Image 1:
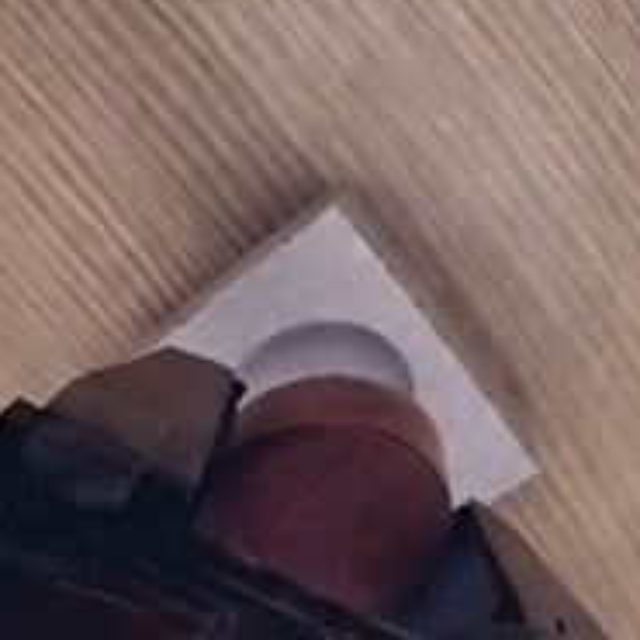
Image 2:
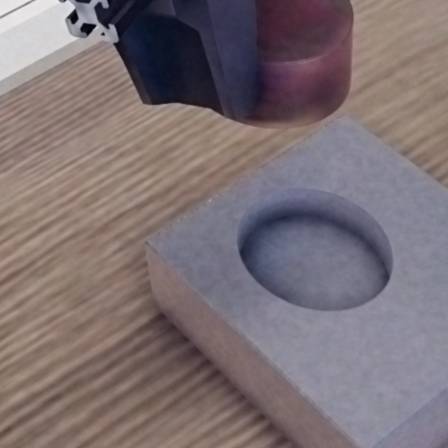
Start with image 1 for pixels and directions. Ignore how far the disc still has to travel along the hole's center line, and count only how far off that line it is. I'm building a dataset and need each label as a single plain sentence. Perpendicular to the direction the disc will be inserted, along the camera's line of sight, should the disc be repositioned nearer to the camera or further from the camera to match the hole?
It should be repositioned further from the camera.

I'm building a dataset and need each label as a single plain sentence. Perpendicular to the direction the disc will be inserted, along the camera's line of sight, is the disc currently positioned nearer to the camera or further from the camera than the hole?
It is positioned nearer to the camera.

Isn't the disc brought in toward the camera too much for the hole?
Yes

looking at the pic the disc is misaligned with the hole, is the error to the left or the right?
to the right

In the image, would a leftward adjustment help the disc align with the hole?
Yes
